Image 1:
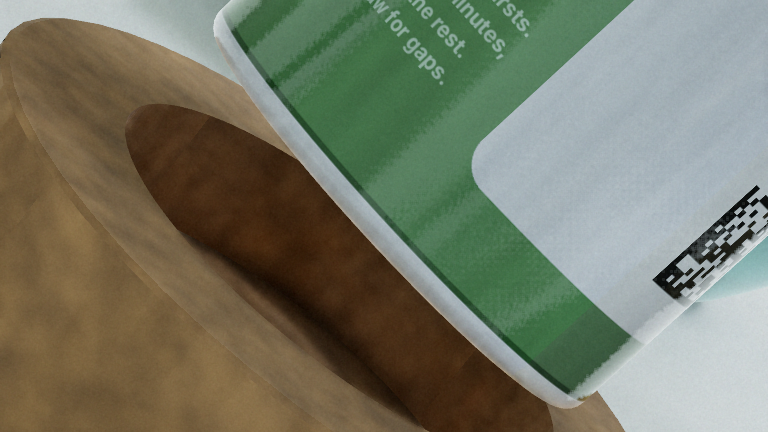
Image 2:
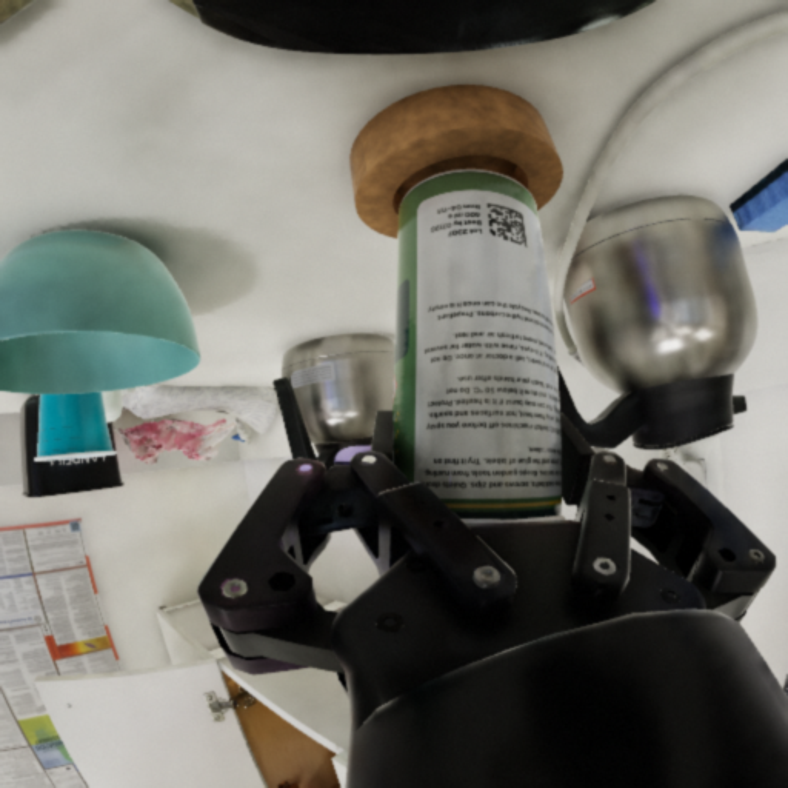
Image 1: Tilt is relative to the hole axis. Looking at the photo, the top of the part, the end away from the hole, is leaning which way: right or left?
right

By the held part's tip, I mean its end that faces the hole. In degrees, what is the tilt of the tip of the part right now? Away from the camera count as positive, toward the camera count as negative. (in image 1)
-9°

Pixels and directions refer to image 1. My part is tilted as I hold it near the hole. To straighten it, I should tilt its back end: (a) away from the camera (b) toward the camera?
b

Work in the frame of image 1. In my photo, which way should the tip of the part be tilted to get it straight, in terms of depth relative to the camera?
Away from the camera

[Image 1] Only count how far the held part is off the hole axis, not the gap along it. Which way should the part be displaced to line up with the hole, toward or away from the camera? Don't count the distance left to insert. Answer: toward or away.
away

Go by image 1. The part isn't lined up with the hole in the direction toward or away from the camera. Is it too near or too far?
Too near
